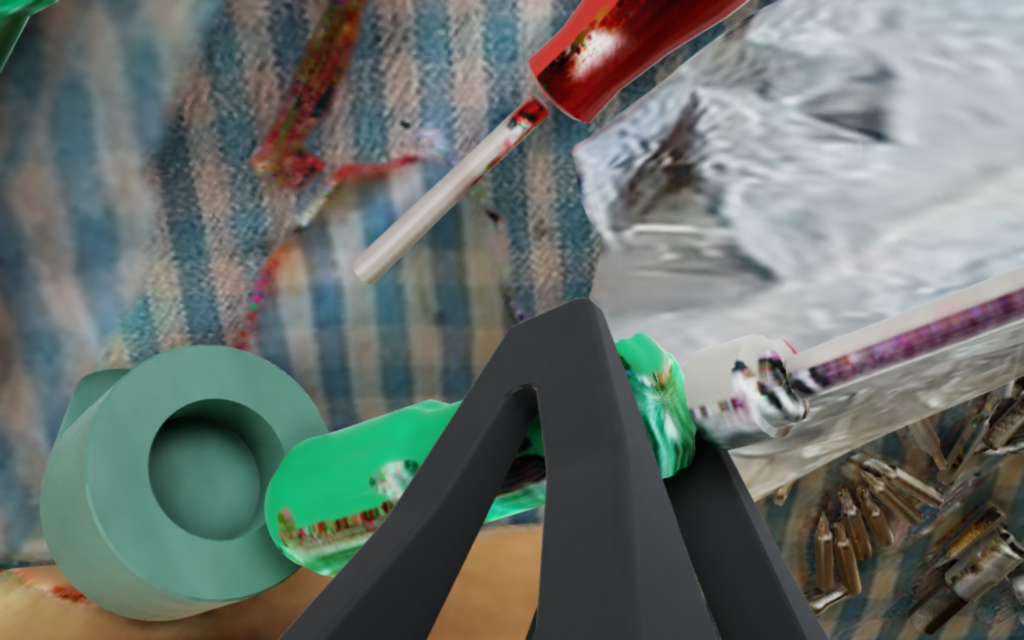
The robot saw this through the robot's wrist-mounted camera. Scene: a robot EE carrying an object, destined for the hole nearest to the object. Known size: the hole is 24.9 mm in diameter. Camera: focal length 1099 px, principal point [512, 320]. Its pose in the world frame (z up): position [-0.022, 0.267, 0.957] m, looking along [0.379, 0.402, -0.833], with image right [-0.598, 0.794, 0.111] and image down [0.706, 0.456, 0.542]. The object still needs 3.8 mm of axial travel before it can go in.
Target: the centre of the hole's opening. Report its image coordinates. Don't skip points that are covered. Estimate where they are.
[220, 468]

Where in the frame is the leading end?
[305, 514]

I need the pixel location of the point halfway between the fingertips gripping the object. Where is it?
[606, 358]

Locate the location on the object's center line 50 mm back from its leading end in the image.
[511, 445]

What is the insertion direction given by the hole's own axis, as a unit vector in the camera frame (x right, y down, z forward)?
[-0.57, 0.31, 0.76]

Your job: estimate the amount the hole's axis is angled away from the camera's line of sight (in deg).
23.8 deg

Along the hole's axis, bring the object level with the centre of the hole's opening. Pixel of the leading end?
[296, 518]

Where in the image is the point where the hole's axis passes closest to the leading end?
[228, 463]

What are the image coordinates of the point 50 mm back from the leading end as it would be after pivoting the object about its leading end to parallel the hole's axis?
[455, 451]

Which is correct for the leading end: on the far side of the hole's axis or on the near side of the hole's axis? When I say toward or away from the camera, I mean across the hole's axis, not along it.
far side

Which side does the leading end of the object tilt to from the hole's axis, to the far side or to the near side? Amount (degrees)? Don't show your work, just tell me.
near side, 11.8 deg

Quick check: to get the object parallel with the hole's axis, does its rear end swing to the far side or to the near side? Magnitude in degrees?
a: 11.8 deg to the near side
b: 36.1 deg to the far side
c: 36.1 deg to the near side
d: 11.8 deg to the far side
a

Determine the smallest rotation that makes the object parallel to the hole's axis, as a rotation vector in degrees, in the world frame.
[6, 6, 9]

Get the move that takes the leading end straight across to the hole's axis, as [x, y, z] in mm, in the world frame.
[-1.5, -16.1, -2.3]

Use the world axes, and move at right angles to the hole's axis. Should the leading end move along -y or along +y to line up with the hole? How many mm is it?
-y, 16.1 mm

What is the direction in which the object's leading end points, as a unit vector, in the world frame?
[0.89, -0.18, -0.42]

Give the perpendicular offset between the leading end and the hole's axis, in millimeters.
16.4 mm
